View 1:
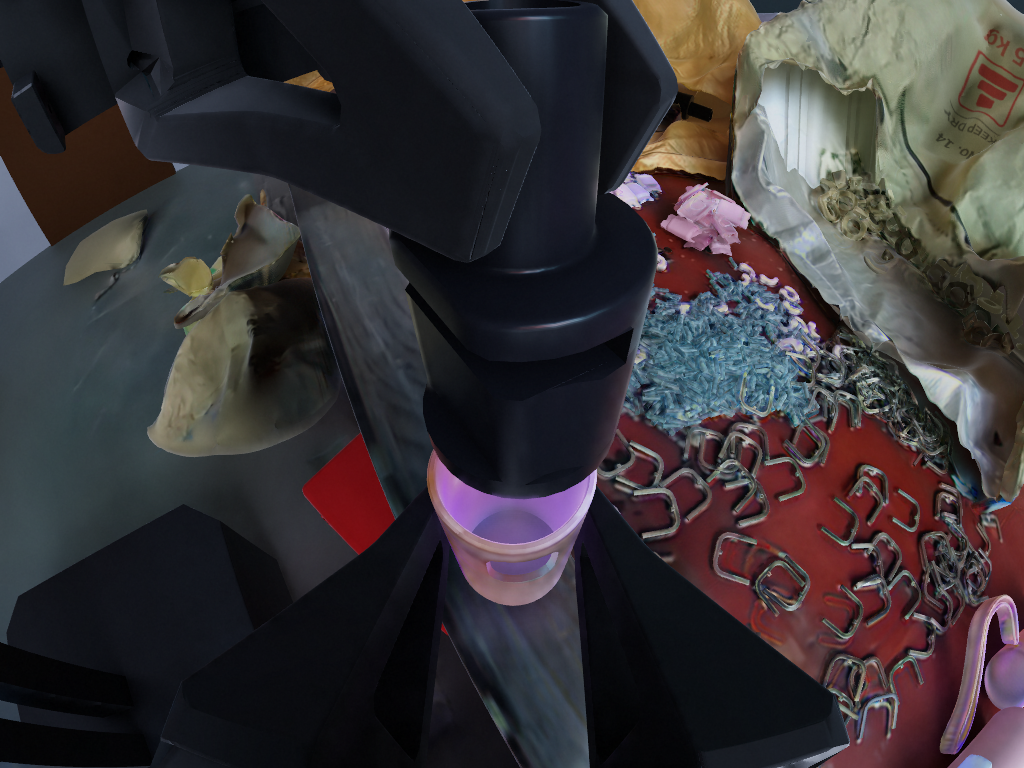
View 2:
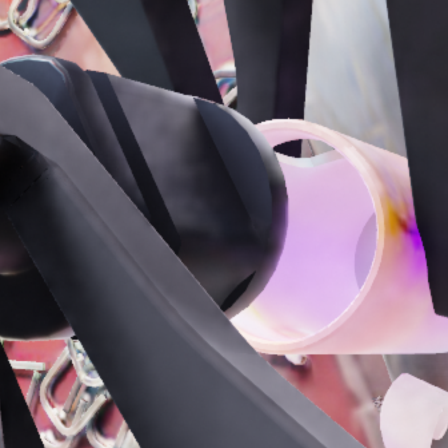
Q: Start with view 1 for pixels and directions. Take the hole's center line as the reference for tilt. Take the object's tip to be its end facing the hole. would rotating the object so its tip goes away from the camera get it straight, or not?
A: yes
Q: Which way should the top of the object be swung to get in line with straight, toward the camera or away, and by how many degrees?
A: Toward the camera, 3°
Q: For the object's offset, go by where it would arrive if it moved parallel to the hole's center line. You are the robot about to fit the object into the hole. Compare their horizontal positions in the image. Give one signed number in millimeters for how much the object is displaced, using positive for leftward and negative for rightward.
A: -1.5 mm
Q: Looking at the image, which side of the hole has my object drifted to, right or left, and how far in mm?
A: Right, 1.5 mm
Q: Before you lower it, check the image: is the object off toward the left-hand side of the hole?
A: No
